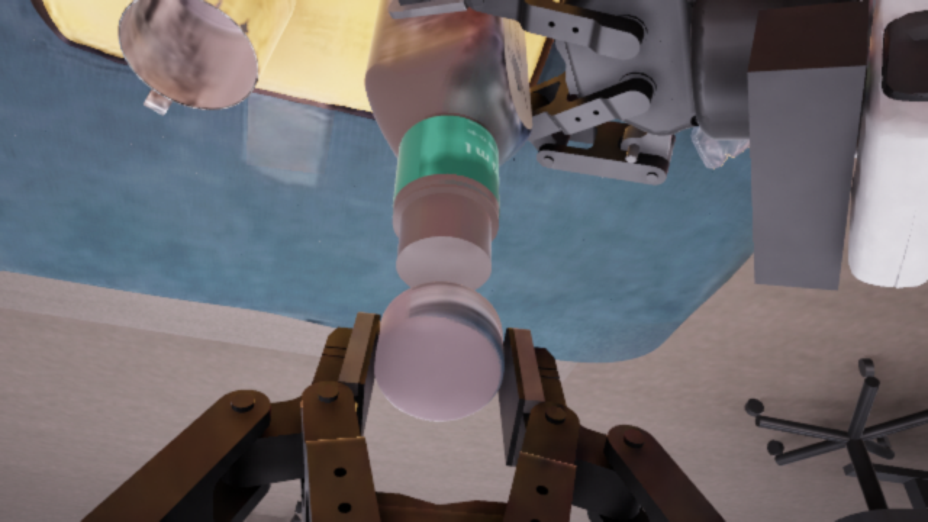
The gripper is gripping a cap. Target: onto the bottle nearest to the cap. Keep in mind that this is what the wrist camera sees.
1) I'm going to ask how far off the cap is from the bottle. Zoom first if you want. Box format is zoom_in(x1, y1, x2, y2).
zoom_in(270, 160, 560, 450)
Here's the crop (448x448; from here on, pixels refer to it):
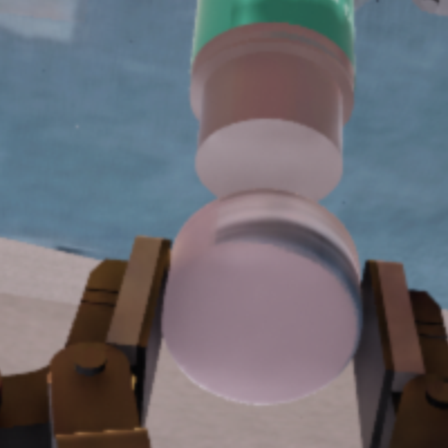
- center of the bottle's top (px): [269, 168]
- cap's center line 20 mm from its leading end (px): [261, 328]
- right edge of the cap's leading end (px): [359, 275]
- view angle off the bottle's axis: 52°
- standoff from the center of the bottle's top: 20.6 mm
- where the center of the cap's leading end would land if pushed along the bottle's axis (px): [268, 191]
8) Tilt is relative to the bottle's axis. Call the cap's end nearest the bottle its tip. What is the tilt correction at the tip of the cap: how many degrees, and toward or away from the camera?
24° toward the camera
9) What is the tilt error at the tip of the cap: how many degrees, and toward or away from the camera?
24° away from the camera
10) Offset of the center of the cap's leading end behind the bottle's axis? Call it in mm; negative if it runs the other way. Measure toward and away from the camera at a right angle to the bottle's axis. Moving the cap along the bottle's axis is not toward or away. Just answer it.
8.2
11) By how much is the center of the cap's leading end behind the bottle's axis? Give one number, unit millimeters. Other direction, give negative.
8.2
